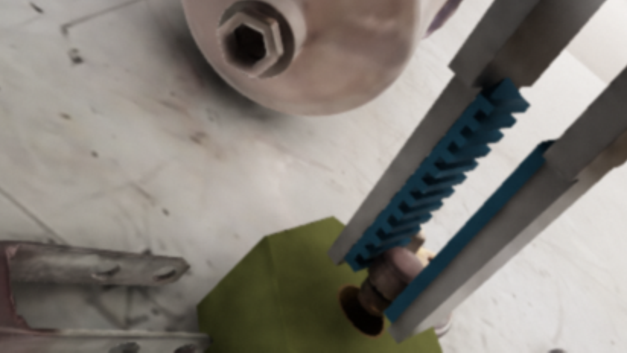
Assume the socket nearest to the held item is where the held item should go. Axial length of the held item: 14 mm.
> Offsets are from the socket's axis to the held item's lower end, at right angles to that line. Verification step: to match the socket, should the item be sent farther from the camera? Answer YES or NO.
YES
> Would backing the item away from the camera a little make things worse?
No
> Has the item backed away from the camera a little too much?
No
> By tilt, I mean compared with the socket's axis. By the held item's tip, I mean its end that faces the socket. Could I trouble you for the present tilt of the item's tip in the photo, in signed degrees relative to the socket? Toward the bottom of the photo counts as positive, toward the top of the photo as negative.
+6.3°
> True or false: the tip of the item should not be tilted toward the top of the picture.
False
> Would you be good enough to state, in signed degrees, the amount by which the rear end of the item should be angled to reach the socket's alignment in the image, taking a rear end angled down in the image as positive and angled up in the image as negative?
+6.3°
